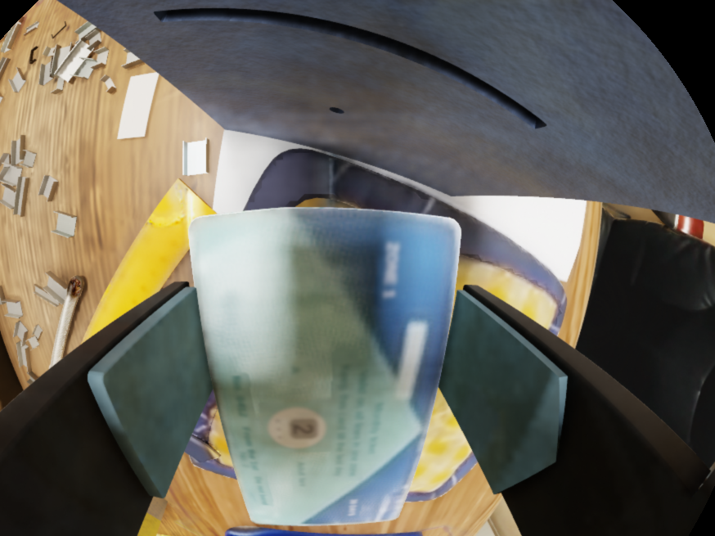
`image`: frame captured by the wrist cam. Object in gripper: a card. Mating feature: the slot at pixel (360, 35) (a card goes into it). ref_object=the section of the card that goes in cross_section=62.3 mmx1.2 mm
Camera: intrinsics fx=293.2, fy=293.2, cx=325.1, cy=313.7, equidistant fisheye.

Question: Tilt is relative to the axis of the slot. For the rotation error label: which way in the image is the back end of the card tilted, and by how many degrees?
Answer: Right, 15°

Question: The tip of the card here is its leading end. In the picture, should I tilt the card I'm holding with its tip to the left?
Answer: No

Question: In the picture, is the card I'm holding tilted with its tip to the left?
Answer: Yes

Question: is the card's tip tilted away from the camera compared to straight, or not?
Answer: no

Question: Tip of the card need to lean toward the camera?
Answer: No

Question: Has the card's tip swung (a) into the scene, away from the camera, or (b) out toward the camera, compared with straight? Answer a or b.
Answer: b

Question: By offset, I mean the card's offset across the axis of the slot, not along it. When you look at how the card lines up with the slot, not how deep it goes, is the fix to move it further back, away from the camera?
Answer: No

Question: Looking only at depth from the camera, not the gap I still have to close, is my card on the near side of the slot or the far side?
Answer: It's on the far side.

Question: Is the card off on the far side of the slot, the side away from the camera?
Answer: Yes

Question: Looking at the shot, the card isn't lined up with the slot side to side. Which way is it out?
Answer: Right

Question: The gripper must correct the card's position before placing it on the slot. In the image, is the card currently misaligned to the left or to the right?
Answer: To the right
